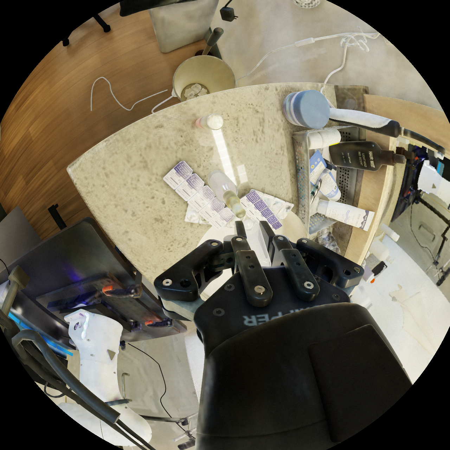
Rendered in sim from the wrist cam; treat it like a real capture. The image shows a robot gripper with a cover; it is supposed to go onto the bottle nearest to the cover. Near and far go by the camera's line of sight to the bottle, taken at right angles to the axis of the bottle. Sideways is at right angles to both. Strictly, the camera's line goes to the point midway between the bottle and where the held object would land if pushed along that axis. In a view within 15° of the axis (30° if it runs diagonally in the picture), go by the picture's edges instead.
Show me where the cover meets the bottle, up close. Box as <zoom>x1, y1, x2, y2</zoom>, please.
<zoom>200, 170, 300, 270</zoom>
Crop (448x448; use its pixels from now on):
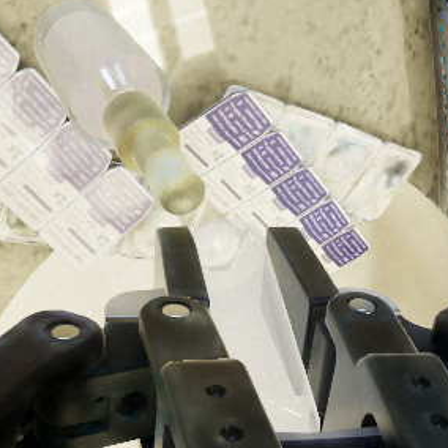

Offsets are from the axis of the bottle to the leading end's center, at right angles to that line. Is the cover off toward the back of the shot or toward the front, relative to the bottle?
Toward the back

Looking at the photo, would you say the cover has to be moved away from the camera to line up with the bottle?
No

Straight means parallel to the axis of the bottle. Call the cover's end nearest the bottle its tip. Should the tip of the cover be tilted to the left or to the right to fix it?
The tip should be tilted to the left.

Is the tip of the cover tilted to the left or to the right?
The tip is tilted to the right.
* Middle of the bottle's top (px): x=184, y=197
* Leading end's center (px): x=220, y=254
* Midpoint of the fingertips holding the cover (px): x=224, y=267
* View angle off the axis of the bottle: 36 deg
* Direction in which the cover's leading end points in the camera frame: [-0.05, -0.60, 0.80]

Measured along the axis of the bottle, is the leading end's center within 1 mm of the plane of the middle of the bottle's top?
No
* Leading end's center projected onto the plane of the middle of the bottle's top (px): x=187, y=204
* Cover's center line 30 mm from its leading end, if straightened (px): x=274, y=337
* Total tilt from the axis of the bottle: 12 deg
